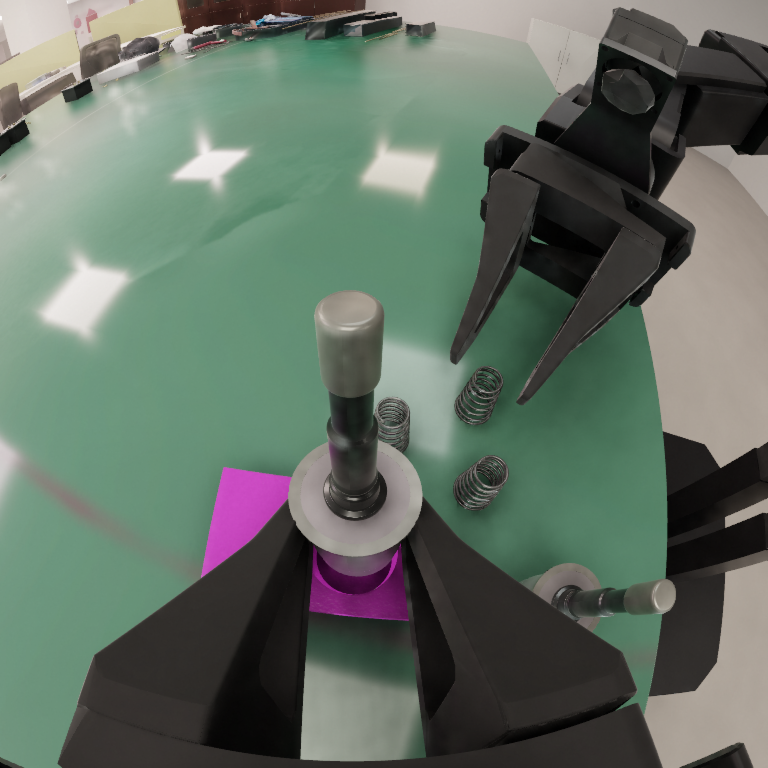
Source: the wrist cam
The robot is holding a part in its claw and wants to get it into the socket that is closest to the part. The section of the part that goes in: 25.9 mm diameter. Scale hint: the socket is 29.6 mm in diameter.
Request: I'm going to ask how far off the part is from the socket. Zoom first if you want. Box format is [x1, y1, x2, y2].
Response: [180, 320, 530, 670]
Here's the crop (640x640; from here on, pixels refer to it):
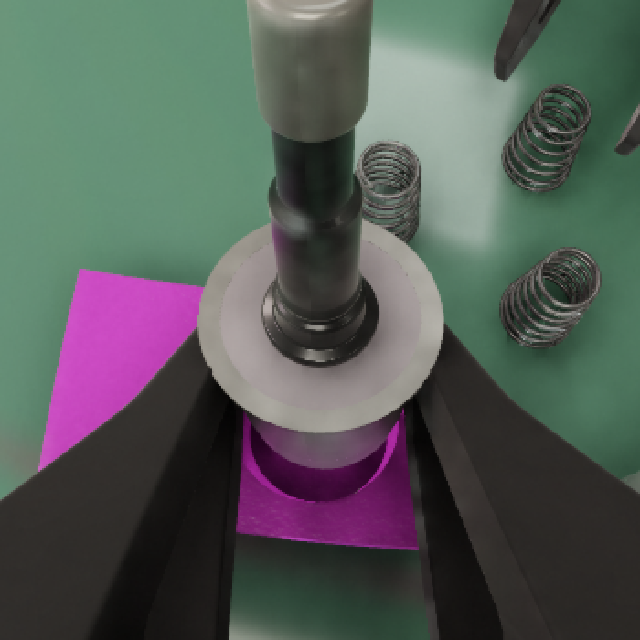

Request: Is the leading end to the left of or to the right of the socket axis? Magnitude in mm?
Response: right, 1.8 mm

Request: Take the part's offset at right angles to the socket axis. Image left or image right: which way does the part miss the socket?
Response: Image right

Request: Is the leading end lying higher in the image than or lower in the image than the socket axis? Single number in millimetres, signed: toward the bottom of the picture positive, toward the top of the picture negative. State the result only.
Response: -2.6

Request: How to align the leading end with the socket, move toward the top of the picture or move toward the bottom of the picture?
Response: down

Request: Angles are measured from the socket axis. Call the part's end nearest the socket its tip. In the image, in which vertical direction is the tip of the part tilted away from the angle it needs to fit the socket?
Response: Down

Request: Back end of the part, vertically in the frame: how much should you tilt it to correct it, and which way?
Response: 11°, down
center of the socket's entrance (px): [314, 421]
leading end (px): [324, 398]
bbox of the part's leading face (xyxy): [250, 333, 398, 469]
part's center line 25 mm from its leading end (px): [321, 339]
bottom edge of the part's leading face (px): [322, 469]
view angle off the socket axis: 7 deg
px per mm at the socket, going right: 5.6
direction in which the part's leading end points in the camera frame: [-0.04, 0.67, 0.74]

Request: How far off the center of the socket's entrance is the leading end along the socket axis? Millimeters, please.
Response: Unclear when looking along the axis: roughly 4 to 18 mm. A look from the side would help.
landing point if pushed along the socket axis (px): [325, 407]
